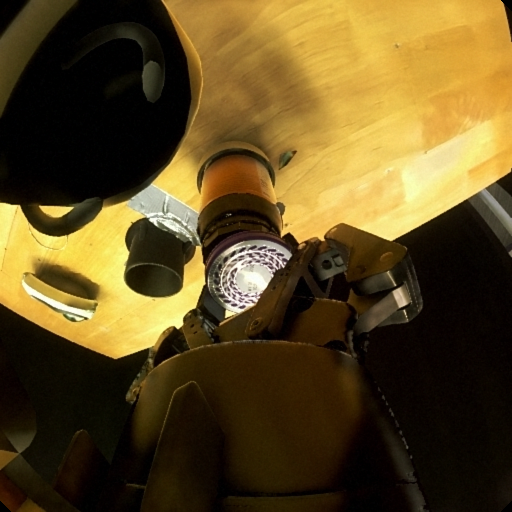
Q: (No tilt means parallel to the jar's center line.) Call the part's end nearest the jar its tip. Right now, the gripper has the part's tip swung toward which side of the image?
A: Left
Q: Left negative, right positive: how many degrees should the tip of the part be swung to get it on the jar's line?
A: 4°
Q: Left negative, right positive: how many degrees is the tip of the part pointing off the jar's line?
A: -4°
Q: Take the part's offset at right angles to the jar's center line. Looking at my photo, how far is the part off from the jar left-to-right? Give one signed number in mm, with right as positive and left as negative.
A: +6 mm
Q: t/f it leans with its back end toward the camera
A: true
